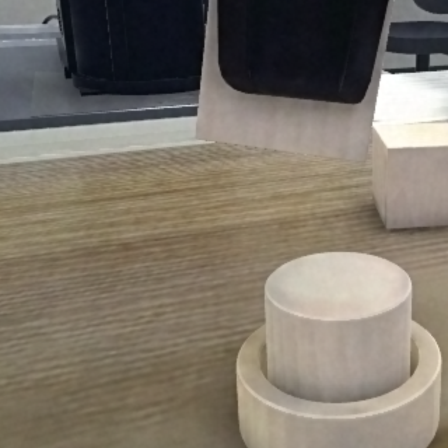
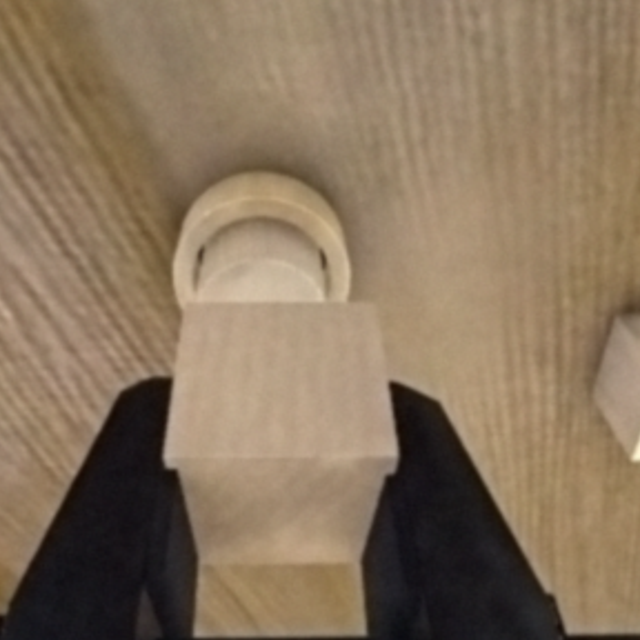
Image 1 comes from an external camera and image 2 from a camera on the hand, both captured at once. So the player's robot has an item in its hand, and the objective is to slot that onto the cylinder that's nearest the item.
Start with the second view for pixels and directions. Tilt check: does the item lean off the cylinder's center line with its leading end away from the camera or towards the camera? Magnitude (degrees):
Towards, 9°

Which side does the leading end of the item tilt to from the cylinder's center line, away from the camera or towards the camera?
Towards

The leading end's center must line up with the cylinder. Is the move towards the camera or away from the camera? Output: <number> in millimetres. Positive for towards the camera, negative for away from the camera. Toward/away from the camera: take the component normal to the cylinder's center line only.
-9.9

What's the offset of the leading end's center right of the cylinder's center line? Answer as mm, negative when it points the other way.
3.8
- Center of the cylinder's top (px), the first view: (338, 281)
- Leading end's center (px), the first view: (286, 129)
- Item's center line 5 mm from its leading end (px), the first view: (289, 104)
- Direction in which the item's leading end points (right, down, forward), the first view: [-0.17, 0.94, 0.28]
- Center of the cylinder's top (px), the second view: (261, 321)
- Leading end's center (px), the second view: (281, 368)
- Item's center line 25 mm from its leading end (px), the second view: (281, 492)
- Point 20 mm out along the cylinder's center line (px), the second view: (260, 377)
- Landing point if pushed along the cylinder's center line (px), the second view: (279, 280)
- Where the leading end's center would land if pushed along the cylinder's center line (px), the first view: (290, 273)

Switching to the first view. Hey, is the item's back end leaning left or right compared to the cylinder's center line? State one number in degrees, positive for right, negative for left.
9

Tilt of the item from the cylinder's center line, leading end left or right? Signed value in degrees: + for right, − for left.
-9
